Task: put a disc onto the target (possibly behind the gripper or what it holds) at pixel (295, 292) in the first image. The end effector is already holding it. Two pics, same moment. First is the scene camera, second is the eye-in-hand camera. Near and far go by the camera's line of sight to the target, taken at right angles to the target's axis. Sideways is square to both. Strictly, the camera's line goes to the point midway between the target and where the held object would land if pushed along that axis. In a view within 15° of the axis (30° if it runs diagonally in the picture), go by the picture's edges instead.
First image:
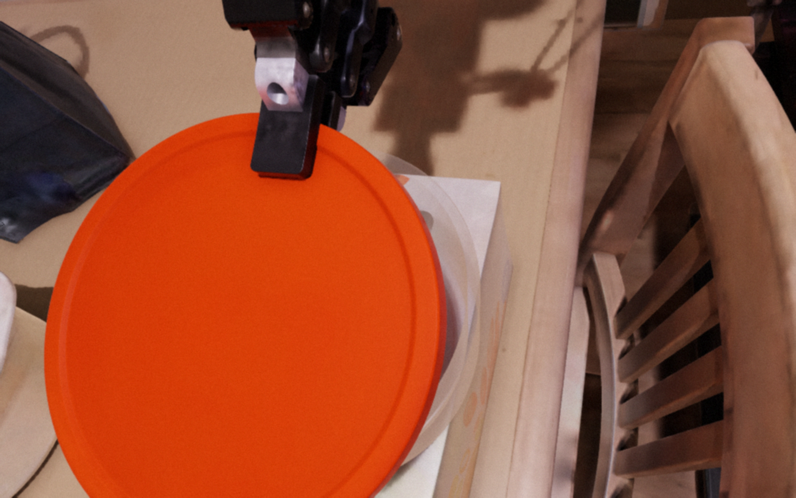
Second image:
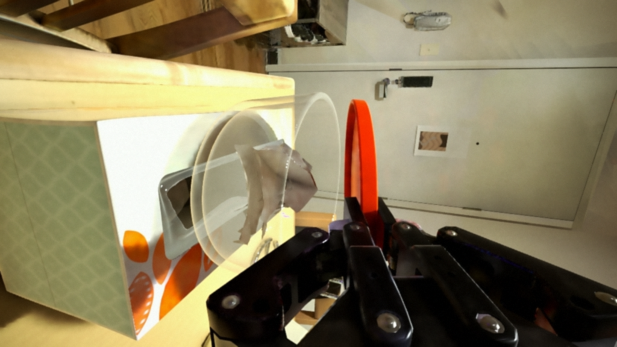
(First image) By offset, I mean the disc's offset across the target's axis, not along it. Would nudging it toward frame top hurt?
No
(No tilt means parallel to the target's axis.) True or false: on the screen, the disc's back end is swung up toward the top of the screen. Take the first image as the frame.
False
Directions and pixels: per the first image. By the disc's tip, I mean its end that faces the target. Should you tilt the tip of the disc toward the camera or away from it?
toward
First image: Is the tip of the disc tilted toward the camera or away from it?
away
